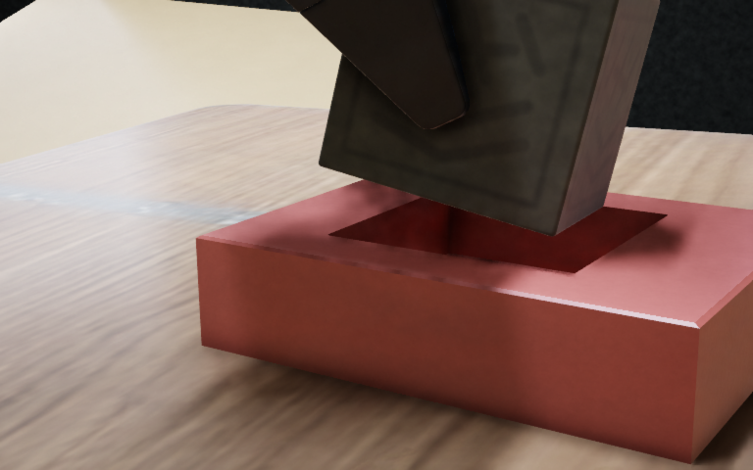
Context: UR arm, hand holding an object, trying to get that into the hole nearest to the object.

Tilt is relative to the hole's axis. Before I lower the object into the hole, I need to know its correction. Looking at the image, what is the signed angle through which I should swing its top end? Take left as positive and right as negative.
13°
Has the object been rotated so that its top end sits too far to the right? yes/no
yes
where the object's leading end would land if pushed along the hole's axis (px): (467, 222)
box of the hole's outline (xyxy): [326, 186, 668, 275]
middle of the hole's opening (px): (501, 224)
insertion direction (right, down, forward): [0.01, 0.96, 0.27]
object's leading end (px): (467, 188)
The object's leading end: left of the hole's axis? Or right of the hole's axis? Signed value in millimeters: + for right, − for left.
-8.1
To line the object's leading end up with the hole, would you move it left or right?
right
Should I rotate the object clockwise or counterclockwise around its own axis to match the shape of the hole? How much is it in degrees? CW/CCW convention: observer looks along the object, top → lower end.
clockwise, 10°
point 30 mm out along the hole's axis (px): (503, 97)
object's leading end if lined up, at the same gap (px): (502, 190)
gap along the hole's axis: 8.4 mm
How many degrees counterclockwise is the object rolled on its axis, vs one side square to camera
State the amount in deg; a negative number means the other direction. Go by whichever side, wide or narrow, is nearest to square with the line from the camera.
-16
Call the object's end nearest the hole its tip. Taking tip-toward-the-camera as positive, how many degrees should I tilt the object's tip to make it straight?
-3 degrees
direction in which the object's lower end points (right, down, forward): [-0.22, 0.95, 0.24]
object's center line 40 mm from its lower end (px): (509, 19)
